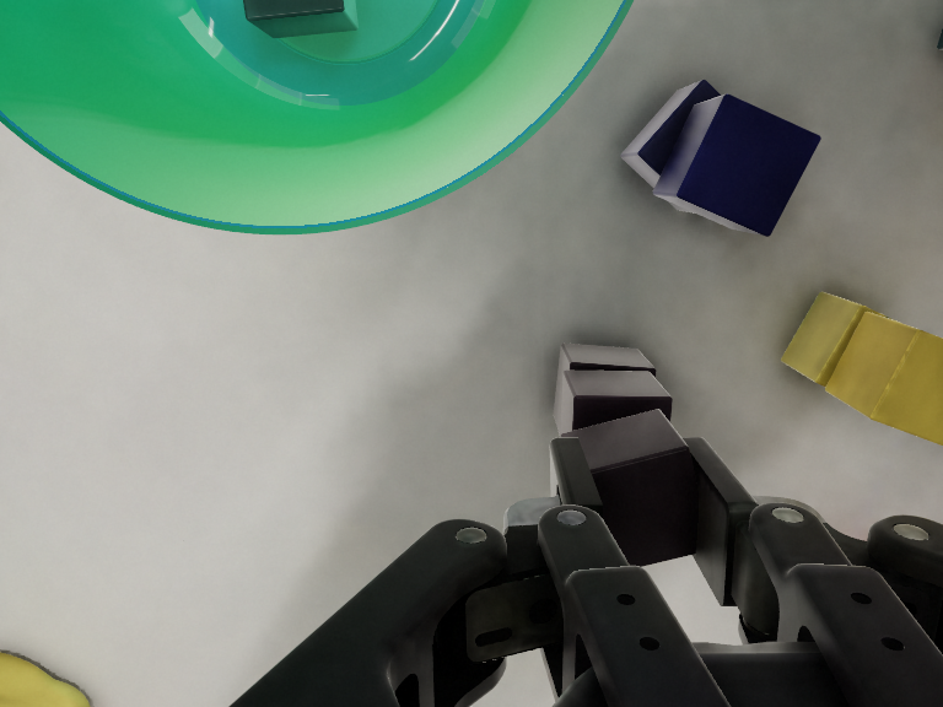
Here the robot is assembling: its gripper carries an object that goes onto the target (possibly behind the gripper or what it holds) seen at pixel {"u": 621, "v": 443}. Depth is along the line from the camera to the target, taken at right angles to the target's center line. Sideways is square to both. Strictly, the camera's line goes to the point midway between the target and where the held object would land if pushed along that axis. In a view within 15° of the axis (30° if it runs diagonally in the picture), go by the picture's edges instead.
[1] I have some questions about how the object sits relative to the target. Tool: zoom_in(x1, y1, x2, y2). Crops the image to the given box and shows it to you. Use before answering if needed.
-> zoom_in(470, 330, 710, 570)
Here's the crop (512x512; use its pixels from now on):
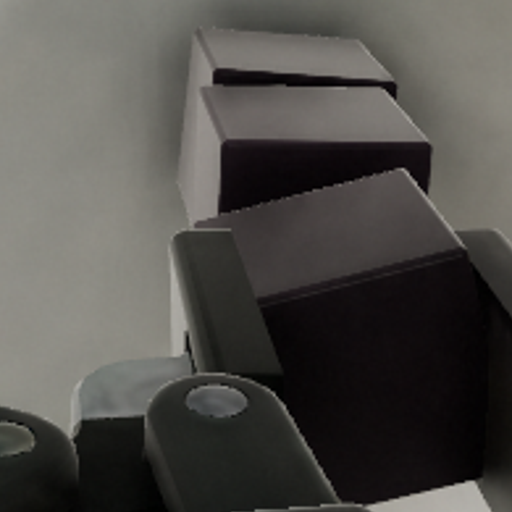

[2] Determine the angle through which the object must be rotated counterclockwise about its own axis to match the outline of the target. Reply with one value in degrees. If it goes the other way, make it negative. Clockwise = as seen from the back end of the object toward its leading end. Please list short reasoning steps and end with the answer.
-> Across its leading end, its midline runs from [215, 317] to [427, 265]
Matched to the target, that would run from [212, 290] to [429, 293]
So it's rolled about 16° counterclockwise
Answer: -16

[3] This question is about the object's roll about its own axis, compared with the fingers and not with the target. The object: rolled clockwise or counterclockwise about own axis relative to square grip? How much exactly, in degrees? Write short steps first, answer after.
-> Across its leading end, its midline runs from [215, 317] to [427, 265]
Square in the fingers, that would run from [212, 292] to [429, 290]
So it's rolled about 15° counterclockwise
Answer: counterclockwise, 15°

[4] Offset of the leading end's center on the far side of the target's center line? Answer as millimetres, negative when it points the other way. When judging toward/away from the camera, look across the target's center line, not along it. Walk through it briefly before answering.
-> Leading end at [320, 291], target at [322, 241]
Gap along the axis ≈ 8.2 mm
Pushed straight on, it lands at [307, 264]
Its miss has a component of 14.3 px away from the camera
Scale that way ≈ 7.57 px/mm
Offset = 14.3 / 7.57 = 1.9 mm
Answer: 1.9

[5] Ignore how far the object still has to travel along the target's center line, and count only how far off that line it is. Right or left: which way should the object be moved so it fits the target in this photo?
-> right
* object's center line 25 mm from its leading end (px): [369, 391]
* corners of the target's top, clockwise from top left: [221, 140], [436, 143], [419, 339], [212, 337]
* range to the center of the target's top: 18.6 cm
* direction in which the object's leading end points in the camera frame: [0.01, -0.24, 0.97]
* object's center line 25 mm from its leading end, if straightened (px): [369, 392]
